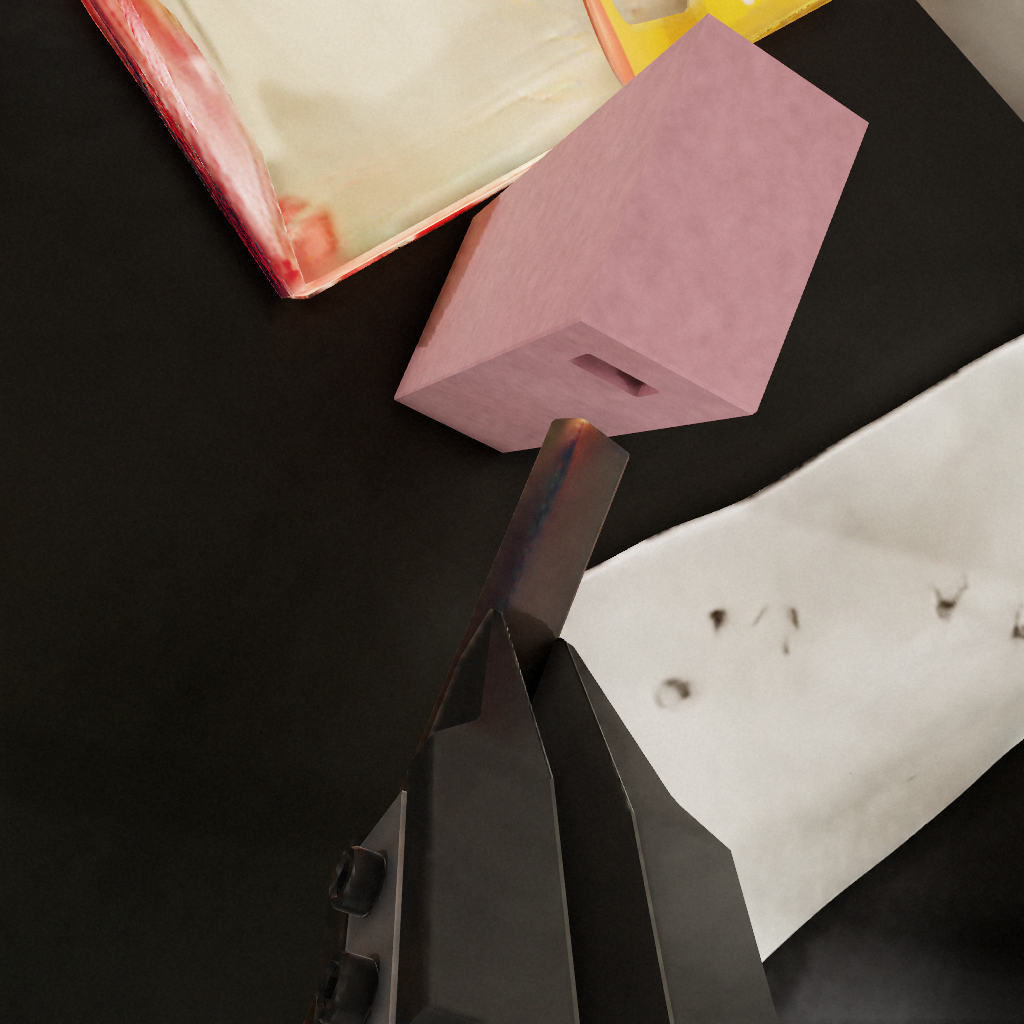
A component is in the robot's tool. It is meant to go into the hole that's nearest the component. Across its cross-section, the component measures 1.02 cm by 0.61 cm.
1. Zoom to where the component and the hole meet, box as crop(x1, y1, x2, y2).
crop(390, 280, 770, 660)
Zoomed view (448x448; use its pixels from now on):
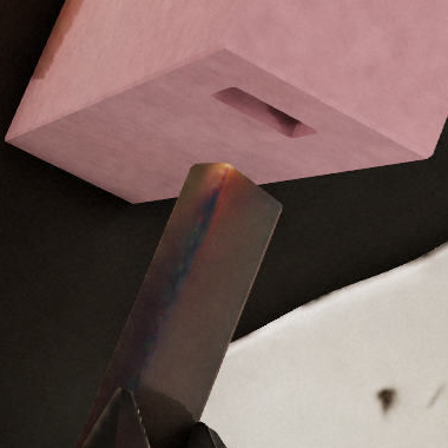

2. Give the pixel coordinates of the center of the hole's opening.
[264, 113]

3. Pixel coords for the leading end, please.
[238, 182]

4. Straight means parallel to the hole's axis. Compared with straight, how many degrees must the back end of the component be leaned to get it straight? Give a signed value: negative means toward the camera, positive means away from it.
+6.7°

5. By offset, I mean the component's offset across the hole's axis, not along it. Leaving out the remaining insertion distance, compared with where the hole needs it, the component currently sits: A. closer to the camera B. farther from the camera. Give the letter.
B

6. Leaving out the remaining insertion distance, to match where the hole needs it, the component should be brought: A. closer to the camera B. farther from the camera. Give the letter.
A

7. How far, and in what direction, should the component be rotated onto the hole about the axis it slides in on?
18.1 degrees counterclockwise

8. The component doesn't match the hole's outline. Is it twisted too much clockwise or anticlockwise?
clockwise

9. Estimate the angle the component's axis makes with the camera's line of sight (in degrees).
70.1

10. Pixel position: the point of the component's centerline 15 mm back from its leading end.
[189, 305]

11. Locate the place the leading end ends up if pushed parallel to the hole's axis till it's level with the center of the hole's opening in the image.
[263, 122]

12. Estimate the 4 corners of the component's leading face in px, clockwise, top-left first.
[190, 160], [227, 159], [287, 204], [249, 204]

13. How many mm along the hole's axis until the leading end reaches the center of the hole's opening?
7.5 mm

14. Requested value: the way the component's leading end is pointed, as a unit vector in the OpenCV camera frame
[0.37, -0.90, 0.25]
